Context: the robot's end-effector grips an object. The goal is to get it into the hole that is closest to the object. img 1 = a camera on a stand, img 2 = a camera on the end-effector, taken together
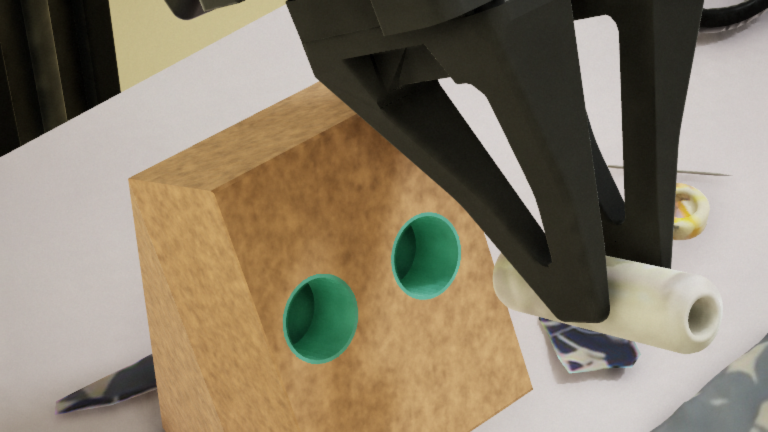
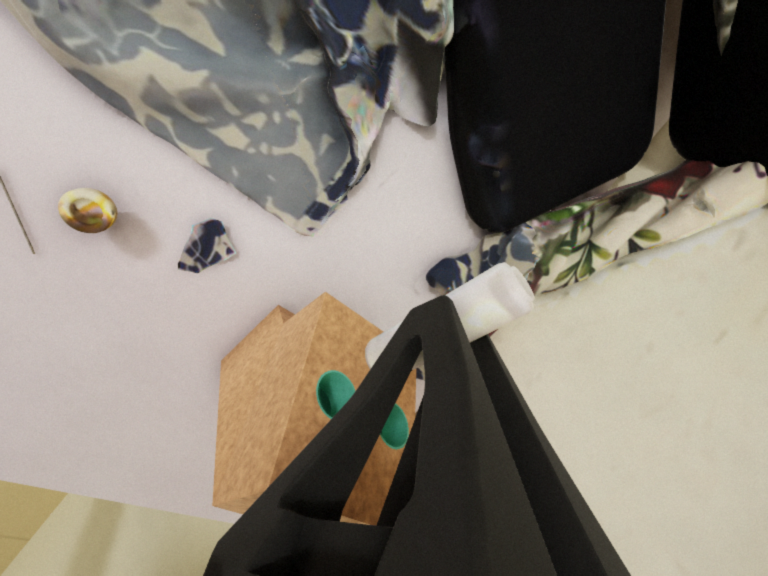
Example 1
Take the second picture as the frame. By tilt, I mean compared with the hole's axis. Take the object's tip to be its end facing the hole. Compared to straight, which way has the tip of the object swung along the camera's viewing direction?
Toward the camera
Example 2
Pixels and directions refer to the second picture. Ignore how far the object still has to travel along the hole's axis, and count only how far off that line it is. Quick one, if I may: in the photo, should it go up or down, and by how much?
Down, 4.5 mm
